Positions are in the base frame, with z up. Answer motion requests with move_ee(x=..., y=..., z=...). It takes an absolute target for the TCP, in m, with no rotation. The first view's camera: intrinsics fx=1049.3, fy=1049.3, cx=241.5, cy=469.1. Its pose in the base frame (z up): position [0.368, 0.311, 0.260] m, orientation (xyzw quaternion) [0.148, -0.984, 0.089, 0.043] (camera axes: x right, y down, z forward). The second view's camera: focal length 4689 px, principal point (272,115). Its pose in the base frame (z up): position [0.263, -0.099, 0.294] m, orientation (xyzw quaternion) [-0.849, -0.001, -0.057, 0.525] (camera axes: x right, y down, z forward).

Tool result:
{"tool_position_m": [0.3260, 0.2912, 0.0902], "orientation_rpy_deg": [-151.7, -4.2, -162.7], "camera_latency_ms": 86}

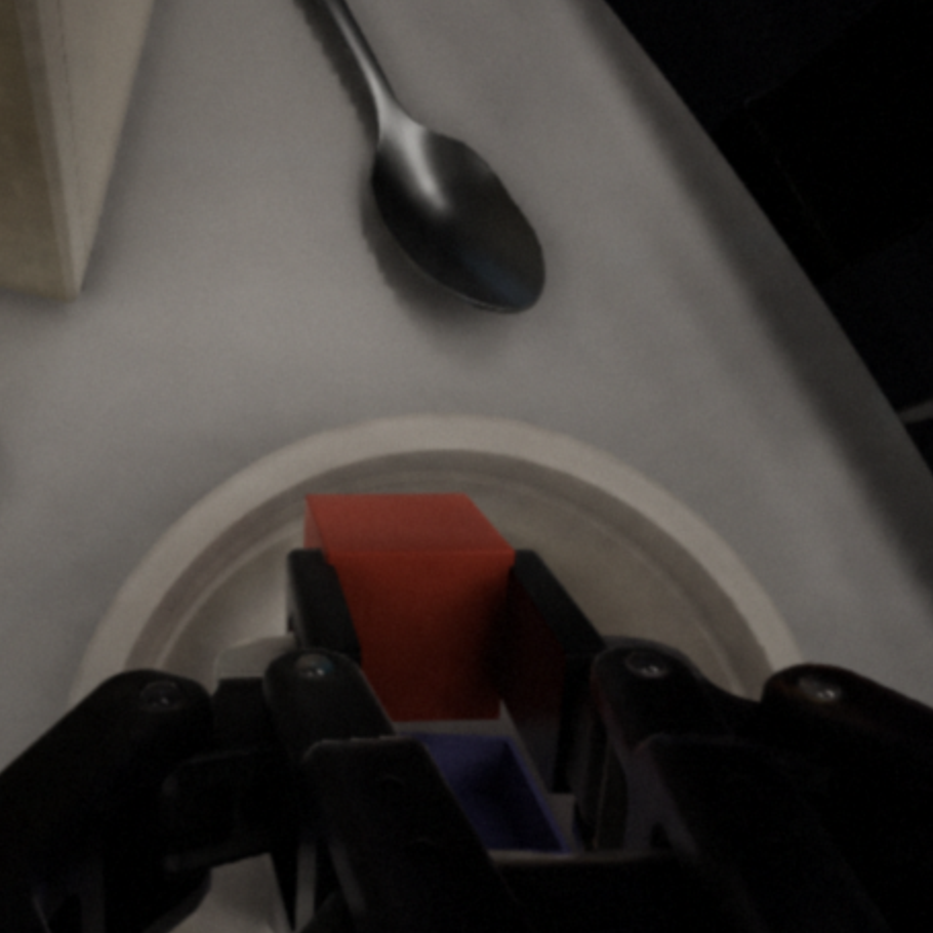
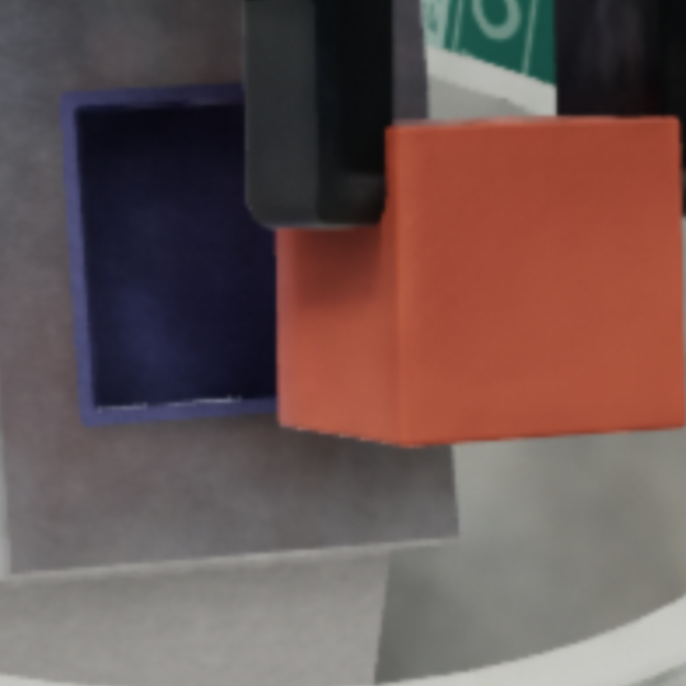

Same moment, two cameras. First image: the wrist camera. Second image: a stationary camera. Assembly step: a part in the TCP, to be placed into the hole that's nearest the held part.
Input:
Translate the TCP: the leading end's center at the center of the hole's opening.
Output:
move_ee(x=0.3091, y=0.3064, z=0.0831)

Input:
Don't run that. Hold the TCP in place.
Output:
move_ee(x=0.3260, y=0.2912, z=0.0902)
